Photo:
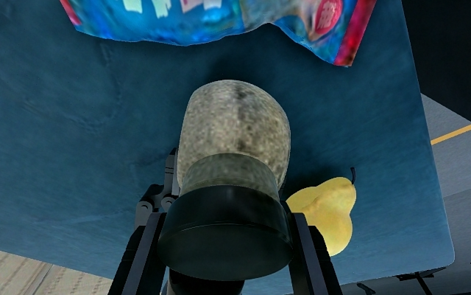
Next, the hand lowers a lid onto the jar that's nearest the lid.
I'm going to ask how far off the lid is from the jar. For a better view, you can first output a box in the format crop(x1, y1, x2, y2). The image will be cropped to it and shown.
crop(160, 85, 370, 295)
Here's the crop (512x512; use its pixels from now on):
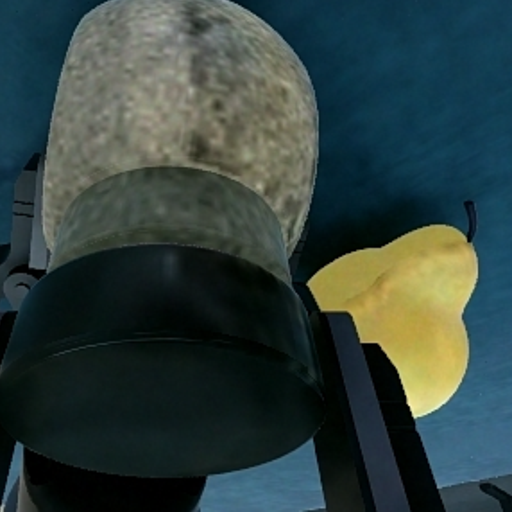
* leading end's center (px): (164, 333)
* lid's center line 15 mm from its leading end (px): (161, 408)
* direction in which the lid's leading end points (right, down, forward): [0.00, -0.62, 0.78]
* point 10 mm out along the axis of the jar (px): (166, 354)
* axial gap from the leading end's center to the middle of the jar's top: 5 mm
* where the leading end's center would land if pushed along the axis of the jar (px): (165, 312)
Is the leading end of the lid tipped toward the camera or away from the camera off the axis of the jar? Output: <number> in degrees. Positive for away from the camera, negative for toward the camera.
2
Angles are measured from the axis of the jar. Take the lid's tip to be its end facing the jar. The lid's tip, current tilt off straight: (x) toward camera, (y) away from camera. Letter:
y
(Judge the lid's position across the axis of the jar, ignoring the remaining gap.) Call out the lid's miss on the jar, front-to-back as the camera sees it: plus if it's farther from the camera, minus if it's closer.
+2 mm
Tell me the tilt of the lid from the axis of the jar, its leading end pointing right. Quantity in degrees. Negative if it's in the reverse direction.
-1
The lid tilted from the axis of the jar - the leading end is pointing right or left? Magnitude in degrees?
left, 1°
